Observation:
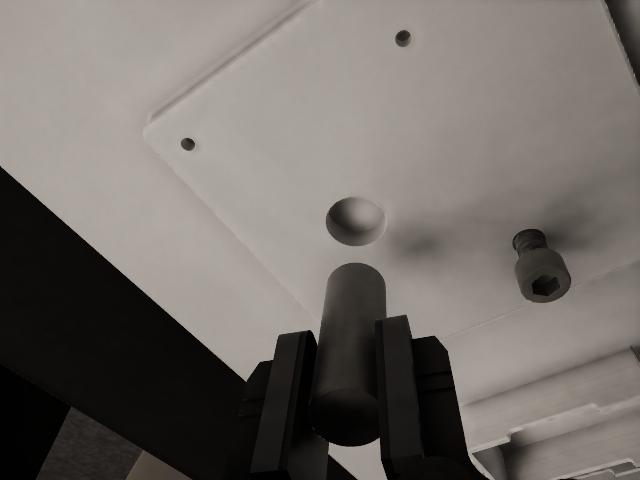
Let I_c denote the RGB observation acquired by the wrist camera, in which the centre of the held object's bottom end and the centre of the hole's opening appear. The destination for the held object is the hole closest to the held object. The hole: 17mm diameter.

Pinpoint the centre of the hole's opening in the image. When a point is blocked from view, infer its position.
(356, 222)

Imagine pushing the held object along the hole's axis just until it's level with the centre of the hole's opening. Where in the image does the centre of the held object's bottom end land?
(357, 247)

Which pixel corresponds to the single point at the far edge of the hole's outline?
(355, 246)

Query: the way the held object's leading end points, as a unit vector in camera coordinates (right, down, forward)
[0.09, -0.44, 0.89]

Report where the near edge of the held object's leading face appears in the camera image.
(356, 261)

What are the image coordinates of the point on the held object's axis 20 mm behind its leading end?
(353, 330)

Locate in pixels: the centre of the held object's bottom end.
(356, 287)

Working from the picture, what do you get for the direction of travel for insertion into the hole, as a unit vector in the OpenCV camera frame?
[0.07, -0.60, 0.79]

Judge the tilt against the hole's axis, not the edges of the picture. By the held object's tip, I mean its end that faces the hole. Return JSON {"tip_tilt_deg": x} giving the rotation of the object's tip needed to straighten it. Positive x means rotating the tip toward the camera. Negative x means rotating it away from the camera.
{"tip_tilt_deg": 11}

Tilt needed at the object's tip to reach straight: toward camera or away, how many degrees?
Toward, 11°

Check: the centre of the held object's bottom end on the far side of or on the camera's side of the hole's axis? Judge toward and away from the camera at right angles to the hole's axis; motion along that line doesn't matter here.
far side

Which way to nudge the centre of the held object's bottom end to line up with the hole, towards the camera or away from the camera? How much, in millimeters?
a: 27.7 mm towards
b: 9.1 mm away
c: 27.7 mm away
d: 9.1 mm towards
d

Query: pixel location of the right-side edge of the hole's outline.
(386, 223)

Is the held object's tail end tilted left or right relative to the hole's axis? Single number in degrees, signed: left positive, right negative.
1

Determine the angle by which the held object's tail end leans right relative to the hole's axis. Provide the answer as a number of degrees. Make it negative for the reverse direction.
-1
